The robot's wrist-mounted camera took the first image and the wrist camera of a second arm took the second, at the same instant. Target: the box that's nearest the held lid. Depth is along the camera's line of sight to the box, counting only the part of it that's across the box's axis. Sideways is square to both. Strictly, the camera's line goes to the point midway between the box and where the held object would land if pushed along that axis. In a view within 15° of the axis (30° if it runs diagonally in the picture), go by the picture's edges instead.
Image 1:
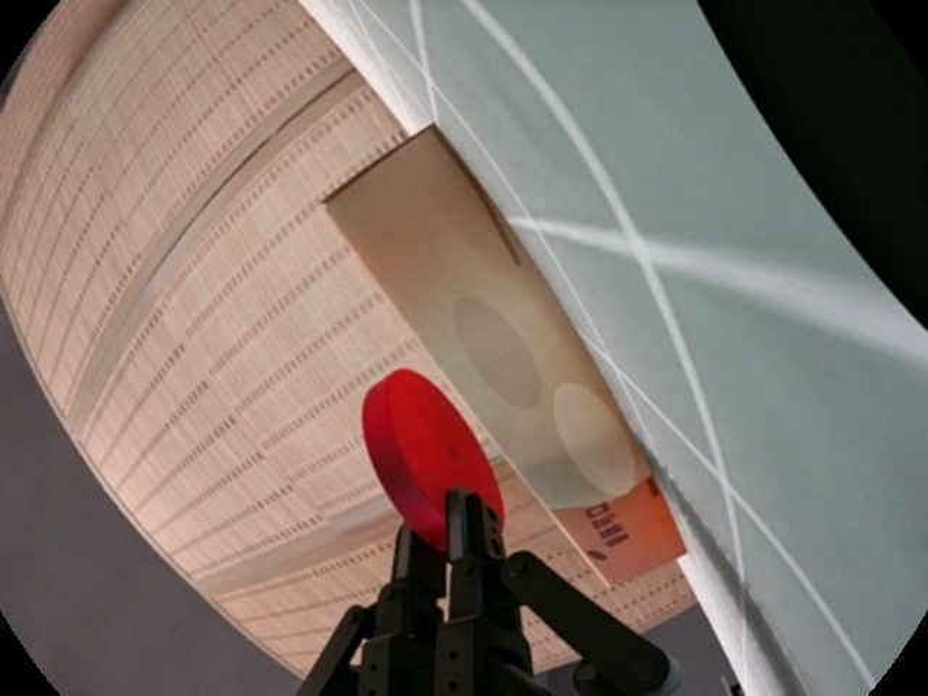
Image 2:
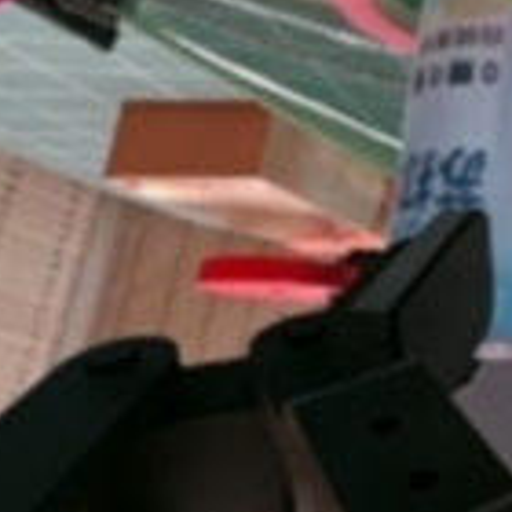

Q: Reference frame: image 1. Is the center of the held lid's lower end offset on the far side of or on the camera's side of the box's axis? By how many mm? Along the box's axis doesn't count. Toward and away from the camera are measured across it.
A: Hard to tell from this view: somewhere between 10.0 mm to the camera's side and 5.0 mm to the far side. A closer look or another angle would help.
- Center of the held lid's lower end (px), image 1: (452, 451)
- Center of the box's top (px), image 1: (498, 410)
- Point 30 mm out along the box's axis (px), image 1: (447, 440)
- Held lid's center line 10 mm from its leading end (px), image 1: (436, 460)
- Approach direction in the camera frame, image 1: [0.82, -0.54, -0.17]
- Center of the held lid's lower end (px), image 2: (285, 268)
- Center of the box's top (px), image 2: (281, 222)
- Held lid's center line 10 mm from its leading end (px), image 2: (282, 283)
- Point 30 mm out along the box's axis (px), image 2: (272, 268)
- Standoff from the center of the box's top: 29.1 mm
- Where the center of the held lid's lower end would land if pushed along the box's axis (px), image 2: (293, 223)
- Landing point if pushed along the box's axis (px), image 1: (503, 422)
